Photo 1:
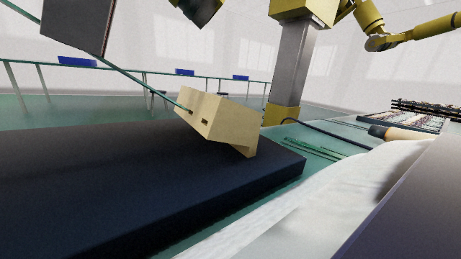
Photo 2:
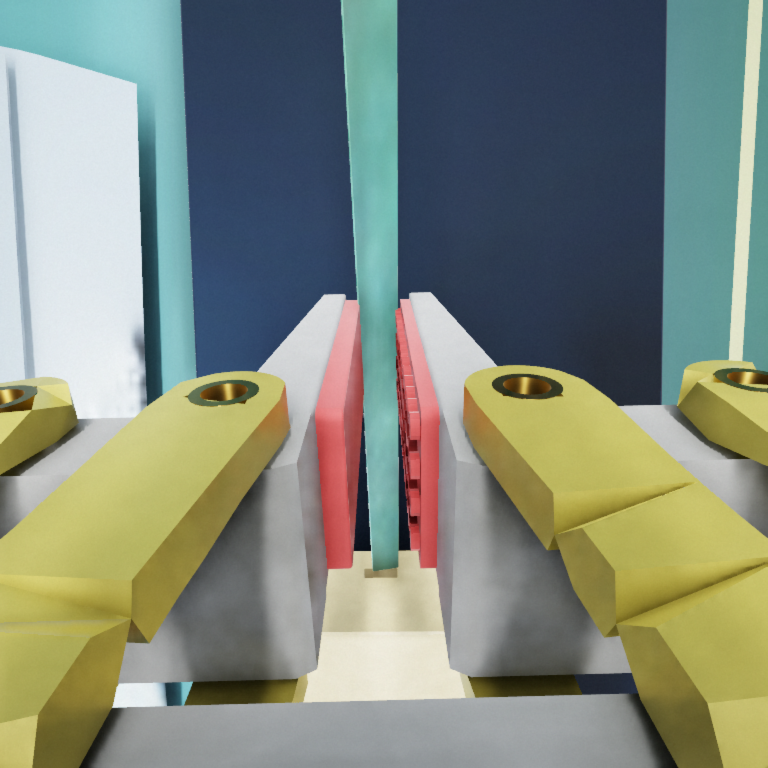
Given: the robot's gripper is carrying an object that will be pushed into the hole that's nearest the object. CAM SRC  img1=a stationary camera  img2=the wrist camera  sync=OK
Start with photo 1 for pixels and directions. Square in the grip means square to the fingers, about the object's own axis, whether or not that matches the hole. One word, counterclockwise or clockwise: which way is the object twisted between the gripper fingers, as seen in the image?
counterclockwise
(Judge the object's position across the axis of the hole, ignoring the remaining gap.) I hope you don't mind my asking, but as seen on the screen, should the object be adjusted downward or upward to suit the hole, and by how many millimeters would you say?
Downward, 0.9 mm
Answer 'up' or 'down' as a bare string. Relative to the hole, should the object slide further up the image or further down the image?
down
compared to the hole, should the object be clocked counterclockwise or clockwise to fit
clockwise
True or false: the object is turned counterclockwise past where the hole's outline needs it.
True
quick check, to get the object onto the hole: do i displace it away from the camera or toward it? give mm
toward the camera, 1.4 mm
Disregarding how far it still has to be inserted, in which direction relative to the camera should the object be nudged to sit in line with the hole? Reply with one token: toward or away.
toward
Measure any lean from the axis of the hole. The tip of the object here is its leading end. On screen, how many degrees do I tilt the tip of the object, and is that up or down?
15°, up
